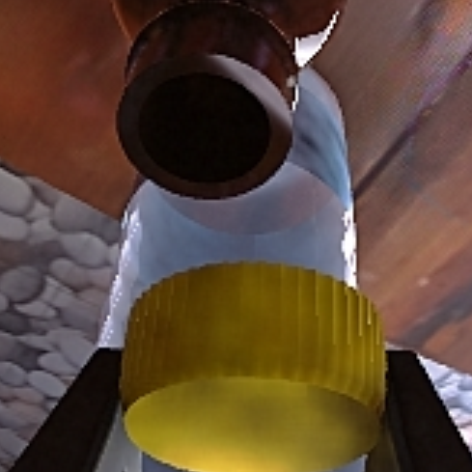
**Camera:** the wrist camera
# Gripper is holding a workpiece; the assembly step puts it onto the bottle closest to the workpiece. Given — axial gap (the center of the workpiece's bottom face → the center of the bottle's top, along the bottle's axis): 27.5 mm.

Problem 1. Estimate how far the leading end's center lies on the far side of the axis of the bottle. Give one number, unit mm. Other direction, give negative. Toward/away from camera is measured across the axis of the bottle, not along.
11.0
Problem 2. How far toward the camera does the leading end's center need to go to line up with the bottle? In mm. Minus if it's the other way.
11.0
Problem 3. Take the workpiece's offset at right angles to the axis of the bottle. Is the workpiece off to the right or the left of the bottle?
It's off to the right.
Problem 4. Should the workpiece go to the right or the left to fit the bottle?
It should go to the left.
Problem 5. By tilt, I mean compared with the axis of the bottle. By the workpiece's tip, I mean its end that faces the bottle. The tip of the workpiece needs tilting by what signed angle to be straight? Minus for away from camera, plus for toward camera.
-10°
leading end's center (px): (255, 334)
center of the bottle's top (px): (203, 130)
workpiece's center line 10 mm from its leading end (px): (253, 405)
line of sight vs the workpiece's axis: 59°
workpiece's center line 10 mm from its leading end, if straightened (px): (252, 397)
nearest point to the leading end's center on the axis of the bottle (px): (182, 264)
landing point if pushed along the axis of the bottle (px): (262, 197)
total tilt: 10°
